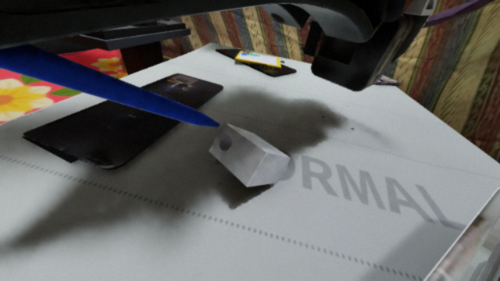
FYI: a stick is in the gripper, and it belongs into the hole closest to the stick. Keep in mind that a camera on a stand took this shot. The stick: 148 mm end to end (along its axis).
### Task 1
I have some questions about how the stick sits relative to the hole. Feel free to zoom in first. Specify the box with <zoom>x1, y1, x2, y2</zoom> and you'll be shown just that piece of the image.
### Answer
<zoom>160, 80, 260, 180</zoom>
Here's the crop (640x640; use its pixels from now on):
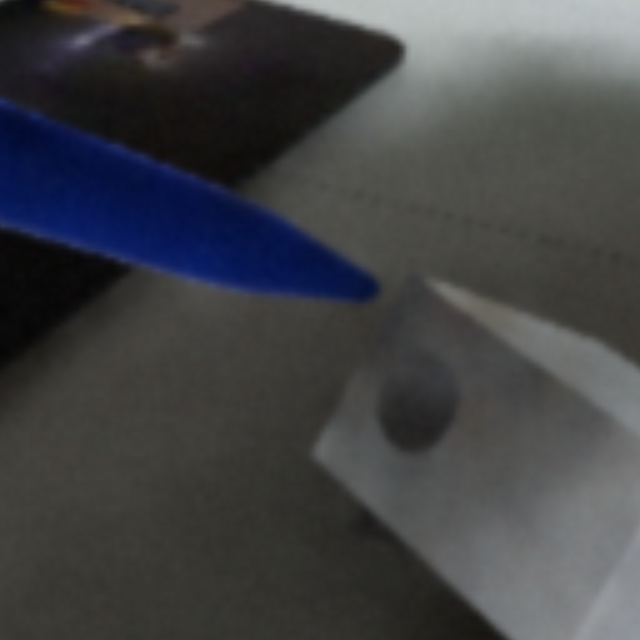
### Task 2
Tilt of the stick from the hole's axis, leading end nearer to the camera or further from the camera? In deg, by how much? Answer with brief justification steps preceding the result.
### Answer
Leading end at [375, 291]
20 mm back along its center line: [147, 212]
If it were straight, that would be at [145, 213]
The difference has a component of 1.5 px nearer to the camera
At about 9.86 px/mm, that's 1.5 / 9.86 = 0.2 mm
Its rear end leans asin(0.2 / 20) = 1° that way, so its leading end points further from the camera
So: further, 1°
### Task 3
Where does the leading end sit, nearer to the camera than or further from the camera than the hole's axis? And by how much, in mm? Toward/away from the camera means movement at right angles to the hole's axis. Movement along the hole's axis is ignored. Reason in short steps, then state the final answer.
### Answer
Leading end at [375, 291], hole at [416, 401]
Gap along the axis ≈ 5.1 mm
Pushed straight in, it lands at [419, 306]
Its miss has a component of 23.2 px further from the camera
Scale that way ≈ 9.45 px/mm
Offset = 23.2 / 9.45 = 2.5 mm
So: further, 2.5 mm
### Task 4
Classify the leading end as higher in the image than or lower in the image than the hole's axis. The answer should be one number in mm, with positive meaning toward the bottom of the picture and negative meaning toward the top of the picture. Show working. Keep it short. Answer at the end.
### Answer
Leading end at [375, 291], hole at [416, 401]
Gap along the axis ≈ 5.1 mm
Pushed straight in, it lands at [419, 306]
Its miss has a component of 92.9 px toward the top of the picture
Scale that way ≈ 12.55 px/mm
Offset = 92.9 / 12.55 = 7.4 mm
So: -7.4
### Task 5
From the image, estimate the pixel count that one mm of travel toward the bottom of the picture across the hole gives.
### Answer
12.7
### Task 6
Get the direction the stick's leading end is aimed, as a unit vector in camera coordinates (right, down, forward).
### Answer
[0.53, 0.16, 0.84]
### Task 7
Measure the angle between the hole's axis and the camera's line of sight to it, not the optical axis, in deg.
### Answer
42°
